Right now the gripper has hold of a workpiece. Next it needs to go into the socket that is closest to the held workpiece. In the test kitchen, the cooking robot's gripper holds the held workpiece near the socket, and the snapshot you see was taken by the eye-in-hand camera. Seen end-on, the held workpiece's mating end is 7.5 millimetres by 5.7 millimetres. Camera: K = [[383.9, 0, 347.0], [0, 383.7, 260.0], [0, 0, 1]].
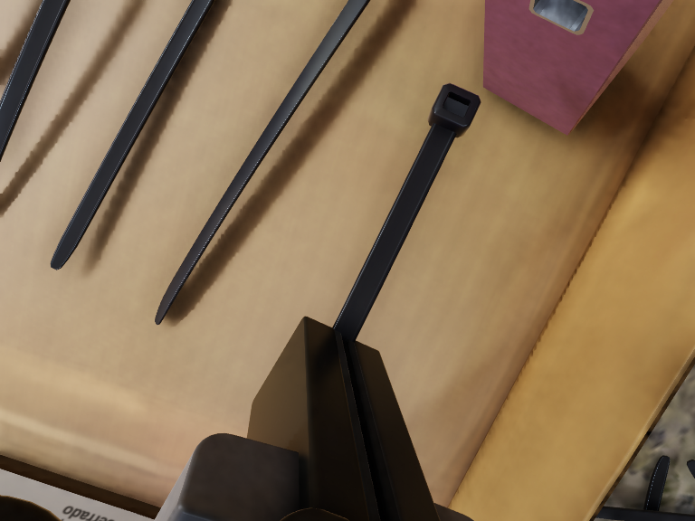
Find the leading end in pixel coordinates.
(462, 93)

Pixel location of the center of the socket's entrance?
(558, 9)

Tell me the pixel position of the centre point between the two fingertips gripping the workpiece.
(315, 375)

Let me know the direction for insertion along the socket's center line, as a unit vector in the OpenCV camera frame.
[0.57, -0.80, -0.19]

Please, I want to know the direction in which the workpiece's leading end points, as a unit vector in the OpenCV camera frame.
[0.47, -0.88, -0.07]

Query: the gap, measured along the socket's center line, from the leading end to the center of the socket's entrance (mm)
17 mm

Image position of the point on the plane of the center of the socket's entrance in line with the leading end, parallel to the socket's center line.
(526, 3)

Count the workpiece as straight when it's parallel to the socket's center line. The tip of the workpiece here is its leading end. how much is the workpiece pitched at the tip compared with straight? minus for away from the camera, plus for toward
-6°

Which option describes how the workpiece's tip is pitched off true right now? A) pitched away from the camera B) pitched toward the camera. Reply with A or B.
A

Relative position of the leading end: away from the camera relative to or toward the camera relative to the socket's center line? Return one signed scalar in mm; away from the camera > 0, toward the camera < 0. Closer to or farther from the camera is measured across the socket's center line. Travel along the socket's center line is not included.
4

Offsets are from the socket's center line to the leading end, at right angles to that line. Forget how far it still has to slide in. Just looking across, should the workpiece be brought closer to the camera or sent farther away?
closer

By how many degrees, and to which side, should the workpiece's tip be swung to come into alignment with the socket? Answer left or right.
8 degrees, right

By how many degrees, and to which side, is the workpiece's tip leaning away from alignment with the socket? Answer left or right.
8 degrees, left

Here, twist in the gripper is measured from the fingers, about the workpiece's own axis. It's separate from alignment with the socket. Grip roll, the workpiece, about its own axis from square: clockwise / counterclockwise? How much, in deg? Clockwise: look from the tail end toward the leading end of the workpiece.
counterclockwise, 20 degrees

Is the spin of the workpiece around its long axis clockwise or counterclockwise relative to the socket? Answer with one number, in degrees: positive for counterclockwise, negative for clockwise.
-13

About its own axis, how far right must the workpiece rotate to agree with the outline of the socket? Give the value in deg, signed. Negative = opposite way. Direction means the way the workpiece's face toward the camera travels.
-13

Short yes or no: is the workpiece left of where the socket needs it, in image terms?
Yes

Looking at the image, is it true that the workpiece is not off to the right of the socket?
Yes

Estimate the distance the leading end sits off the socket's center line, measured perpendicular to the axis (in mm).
6 mm
